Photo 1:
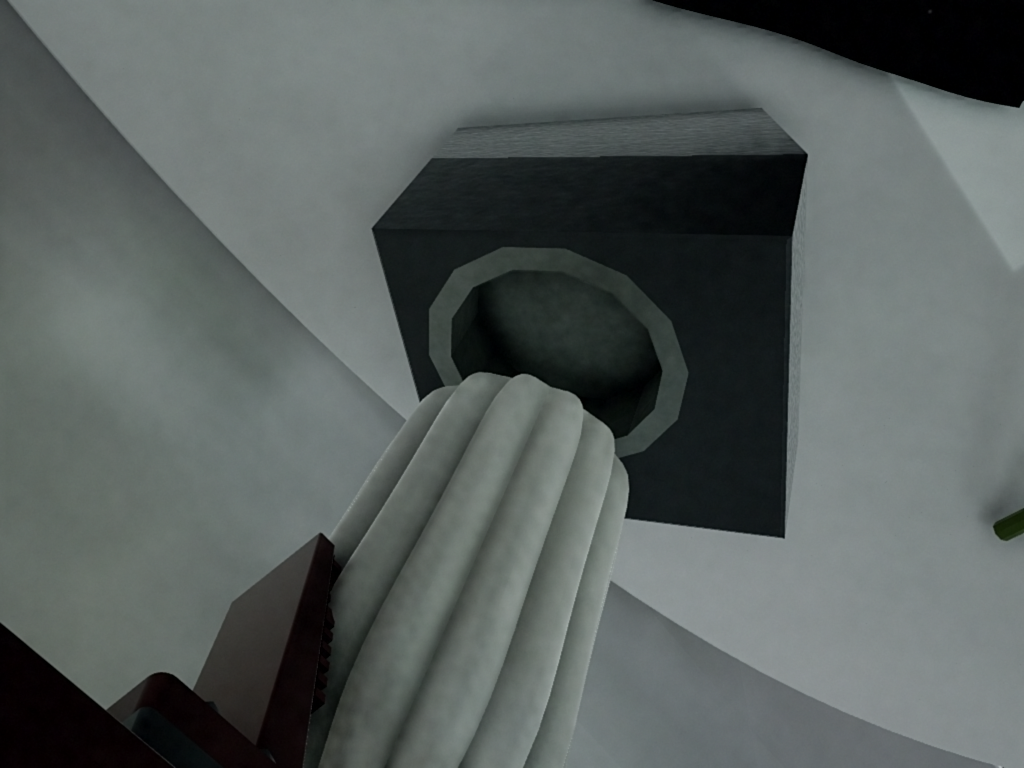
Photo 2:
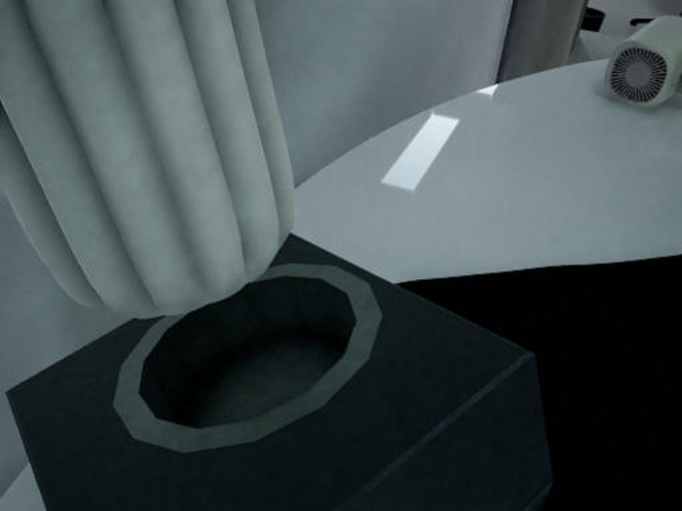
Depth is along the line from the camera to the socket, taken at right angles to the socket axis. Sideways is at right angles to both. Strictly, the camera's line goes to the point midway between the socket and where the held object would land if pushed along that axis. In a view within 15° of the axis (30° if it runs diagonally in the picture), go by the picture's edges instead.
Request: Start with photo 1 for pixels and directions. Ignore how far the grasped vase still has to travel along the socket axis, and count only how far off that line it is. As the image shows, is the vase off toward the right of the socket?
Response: Yes
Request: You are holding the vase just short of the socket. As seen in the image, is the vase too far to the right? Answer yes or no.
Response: Yes
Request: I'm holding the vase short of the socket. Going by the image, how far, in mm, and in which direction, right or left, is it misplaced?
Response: 2 mm, right
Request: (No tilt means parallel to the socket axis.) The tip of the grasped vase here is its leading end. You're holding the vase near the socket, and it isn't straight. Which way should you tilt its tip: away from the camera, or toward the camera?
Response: toward
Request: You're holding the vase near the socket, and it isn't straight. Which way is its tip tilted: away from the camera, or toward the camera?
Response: away
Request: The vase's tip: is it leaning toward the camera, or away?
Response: away
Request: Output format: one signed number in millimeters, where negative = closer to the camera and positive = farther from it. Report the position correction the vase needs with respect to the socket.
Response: -5
